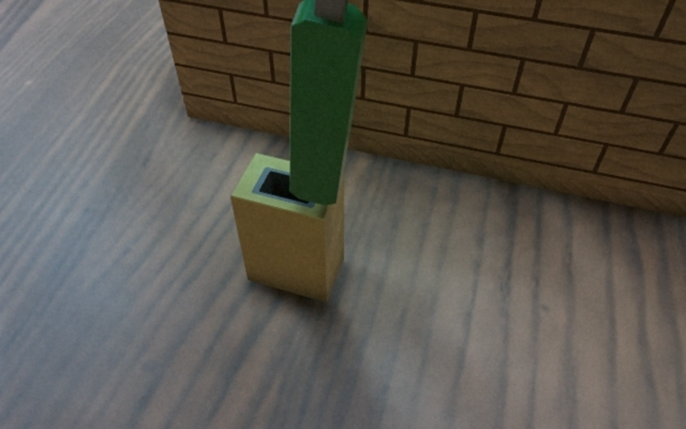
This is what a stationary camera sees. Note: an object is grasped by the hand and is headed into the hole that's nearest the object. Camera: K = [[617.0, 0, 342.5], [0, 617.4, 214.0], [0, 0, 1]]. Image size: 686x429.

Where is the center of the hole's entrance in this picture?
(288, 186)
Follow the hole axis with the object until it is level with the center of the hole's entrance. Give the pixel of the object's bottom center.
(315, 206)
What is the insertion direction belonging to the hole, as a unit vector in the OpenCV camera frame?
[0.00, 0.64, 0.77]
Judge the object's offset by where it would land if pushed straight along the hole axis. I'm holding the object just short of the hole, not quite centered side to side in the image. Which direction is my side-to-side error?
Rightward.
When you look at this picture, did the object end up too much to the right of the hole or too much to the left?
right
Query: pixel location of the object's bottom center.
(315, 192)
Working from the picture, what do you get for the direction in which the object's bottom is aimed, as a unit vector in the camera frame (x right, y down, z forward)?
[-0.08, 0.45, 0.89]
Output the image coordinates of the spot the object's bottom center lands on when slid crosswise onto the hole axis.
(287, 172)
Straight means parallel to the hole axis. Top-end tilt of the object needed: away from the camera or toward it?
The top end needs tilting 13° away from the camera.
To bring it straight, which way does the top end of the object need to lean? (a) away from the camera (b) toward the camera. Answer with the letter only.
a
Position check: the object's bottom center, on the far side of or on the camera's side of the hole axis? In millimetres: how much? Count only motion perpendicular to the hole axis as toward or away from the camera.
camera's side, 7.6 mm
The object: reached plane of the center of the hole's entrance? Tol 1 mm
no
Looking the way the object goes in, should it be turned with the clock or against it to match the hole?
With it
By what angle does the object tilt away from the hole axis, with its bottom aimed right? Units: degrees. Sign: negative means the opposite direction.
-3
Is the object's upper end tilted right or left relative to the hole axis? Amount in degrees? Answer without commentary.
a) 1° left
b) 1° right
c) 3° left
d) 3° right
d
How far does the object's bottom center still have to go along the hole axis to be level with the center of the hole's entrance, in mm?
5.5 mm
